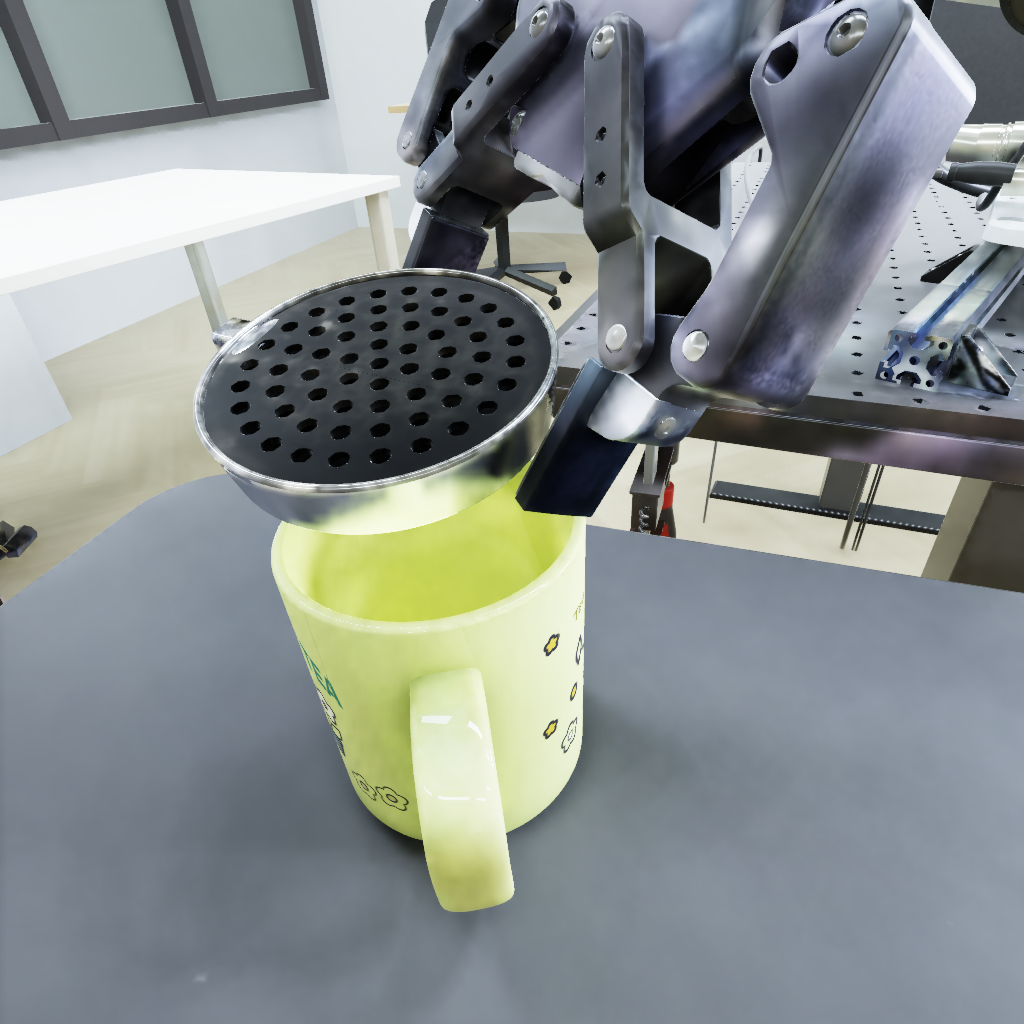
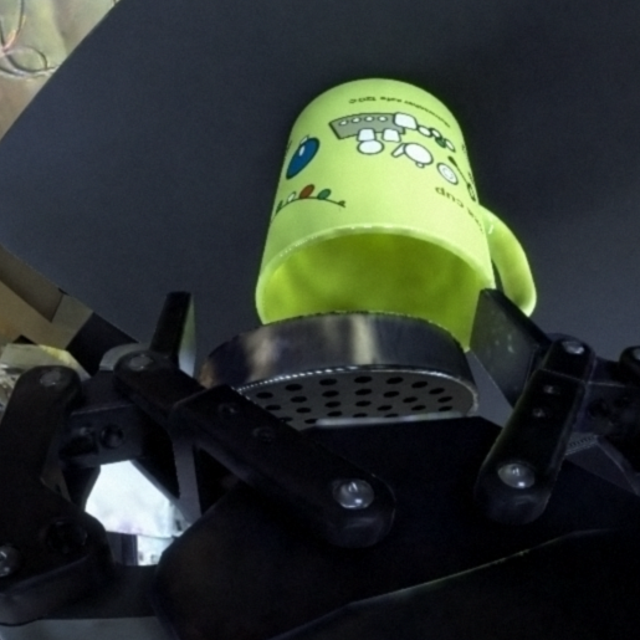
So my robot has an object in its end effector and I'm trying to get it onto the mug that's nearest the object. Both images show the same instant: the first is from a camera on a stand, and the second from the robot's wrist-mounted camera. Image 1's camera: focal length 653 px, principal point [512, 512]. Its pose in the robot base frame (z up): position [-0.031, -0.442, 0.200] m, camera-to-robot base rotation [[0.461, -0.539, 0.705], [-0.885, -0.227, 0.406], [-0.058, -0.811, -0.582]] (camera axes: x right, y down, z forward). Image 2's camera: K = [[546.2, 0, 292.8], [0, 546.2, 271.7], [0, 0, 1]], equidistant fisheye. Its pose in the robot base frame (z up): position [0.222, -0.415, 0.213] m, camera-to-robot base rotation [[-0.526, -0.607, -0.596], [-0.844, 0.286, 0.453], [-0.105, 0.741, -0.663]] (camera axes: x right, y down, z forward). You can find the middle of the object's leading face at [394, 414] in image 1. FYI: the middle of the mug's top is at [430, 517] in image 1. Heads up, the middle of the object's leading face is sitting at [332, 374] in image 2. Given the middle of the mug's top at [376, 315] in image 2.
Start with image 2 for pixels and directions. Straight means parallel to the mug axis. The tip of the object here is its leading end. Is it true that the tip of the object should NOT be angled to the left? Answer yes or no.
yes

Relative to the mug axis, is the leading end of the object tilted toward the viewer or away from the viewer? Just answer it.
toward

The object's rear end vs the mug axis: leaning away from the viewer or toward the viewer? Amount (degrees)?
away, 8°
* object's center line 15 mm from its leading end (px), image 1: [381, 368]
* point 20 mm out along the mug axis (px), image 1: [419, 454]
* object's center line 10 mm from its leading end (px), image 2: [335, 403]
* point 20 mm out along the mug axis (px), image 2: [376, 363]
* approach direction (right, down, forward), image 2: [0.10, -0.74, 0.66]
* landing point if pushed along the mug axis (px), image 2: [336, 312]
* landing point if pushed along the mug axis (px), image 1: [408, 493]

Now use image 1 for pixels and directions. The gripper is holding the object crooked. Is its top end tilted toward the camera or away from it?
toward

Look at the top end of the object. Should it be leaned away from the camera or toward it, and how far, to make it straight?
Away from the camera, 11 degrees
